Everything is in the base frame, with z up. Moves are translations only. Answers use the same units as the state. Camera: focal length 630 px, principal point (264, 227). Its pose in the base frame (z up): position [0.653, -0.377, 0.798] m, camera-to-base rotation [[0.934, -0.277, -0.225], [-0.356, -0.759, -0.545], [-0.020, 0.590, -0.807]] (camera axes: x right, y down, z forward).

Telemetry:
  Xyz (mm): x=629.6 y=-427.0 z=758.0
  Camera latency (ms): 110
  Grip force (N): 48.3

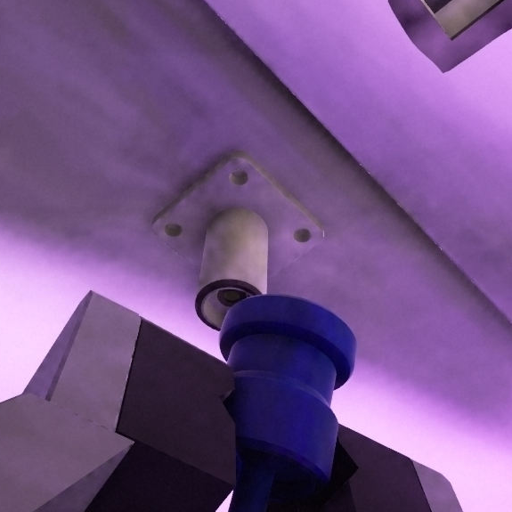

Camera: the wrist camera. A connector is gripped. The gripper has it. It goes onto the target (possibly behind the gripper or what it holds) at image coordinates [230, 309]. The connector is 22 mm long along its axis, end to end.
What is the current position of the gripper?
x=629.6 y=-427.0 z=758.0
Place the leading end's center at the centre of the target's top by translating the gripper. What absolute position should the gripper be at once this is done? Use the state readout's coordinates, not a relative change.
x=621.8 y=-428.6 z=750.2
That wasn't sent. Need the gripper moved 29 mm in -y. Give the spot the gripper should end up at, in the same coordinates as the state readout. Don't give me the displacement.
x=629.6 y=-456.0 z=758.0
